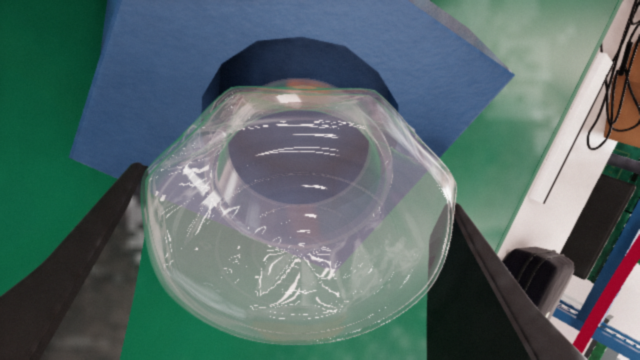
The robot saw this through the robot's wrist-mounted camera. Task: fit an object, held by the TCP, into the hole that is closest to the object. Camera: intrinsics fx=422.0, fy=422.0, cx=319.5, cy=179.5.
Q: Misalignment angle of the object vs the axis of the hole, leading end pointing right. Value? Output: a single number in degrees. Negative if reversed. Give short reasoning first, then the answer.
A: Leading end at (299, 149)
30 mm back along its center line: (300, 217)
If it were straight, that would be at (292, 218)
The difference has a component of 8.1 px right
At about 4.5 px/mm, that's 8.1 / 4.5 = 1.8 mm
Its back end leans asin(1.8 / 30) = 3° that way, so its leading end points left
Answer: -3
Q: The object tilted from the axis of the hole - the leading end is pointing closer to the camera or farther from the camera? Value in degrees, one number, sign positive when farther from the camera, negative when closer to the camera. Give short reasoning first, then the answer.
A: If it were straight, the object would be seen about 31° from end-on
It's seen about 30° from end-on
Its back end leans 31 - 30 = 1° closer to the camera, so its leading end points farther from the camera
Answer: 1
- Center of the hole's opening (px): (299, 136)
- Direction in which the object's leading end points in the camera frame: [-0.05, -0.57, 0.82]
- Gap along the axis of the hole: 7.1 mm
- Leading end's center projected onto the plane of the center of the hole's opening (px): (300, 136)
